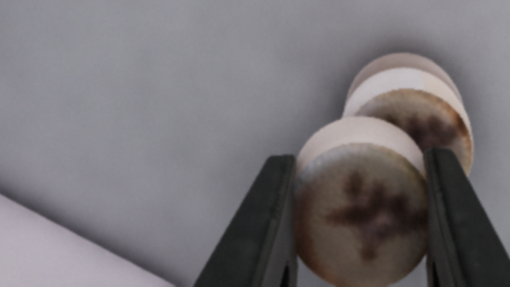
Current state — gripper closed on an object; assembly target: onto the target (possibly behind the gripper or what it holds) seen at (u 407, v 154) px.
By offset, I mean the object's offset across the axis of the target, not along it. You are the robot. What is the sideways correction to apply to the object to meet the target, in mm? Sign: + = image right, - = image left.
+9 mm
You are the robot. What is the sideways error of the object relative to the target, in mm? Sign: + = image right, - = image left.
-9 mm
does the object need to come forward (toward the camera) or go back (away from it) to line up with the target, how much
forward, 4 mm
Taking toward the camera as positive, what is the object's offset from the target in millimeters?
-4 mm
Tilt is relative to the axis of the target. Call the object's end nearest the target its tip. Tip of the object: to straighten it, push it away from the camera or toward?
Toward
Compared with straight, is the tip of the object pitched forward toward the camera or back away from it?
The tip is pitched back away from the camera.
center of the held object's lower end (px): [361, 182]
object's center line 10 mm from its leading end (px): [360, 219]
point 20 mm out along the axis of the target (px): [419, 236]
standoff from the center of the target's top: 0.2 cm
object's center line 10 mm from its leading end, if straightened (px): [360, 222]
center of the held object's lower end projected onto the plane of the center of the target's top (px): [361, 176]
